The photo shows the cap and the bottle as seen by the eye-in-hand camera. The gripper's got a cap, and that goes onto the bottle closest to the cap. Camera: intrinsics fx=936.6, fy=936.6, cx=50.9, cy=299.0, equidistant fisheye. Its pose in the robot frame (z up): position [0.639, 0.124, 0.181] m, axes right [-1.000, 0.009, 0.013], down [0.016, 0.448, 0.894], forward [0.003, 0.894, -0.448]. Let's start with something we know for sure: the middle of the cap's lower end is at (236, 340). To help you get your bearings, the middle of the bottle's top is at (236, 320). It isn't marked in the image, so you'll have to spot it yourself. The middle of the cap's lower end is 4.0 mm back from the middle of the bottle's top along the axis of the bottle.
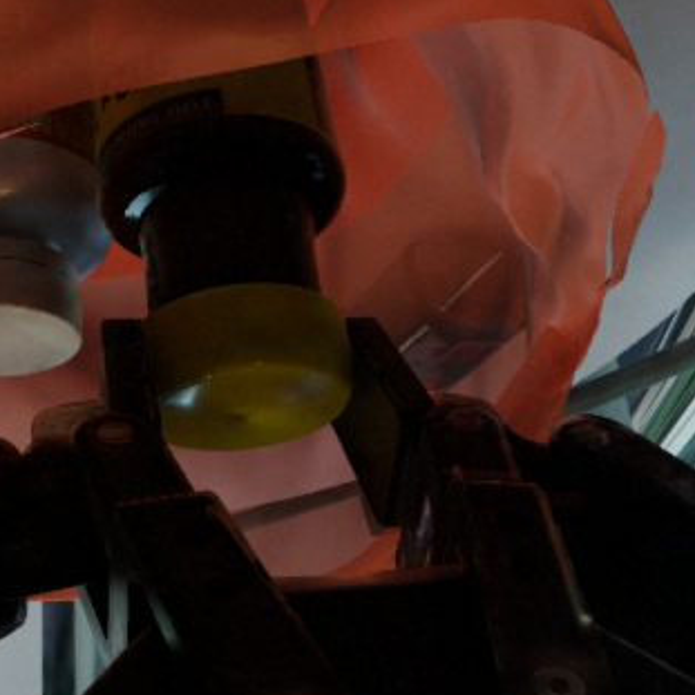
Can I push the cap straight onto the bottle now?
No. Tilt the cap's back end 4° away from the camera, pivoting on its leading end. Then slide it straight on.
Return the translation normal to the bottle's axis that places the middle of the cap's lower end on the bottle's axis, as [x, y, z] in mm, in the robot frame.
[-0.4, 0.0, 0.0]
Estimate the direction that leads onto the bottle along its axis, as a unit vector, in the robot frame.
[0.00, 0.00, -1.00]
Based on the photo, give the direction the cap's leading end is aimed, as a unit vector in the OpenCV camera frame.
[-0.02, -0.86, 0.51]
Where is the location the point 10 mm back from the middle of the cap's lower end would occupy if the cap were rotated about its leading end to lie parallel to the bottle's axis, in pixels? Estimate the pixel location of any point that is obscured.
(242, 391)
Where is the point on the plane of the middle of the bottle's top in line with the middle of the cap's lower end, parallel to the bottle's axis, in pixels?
(234, 320)
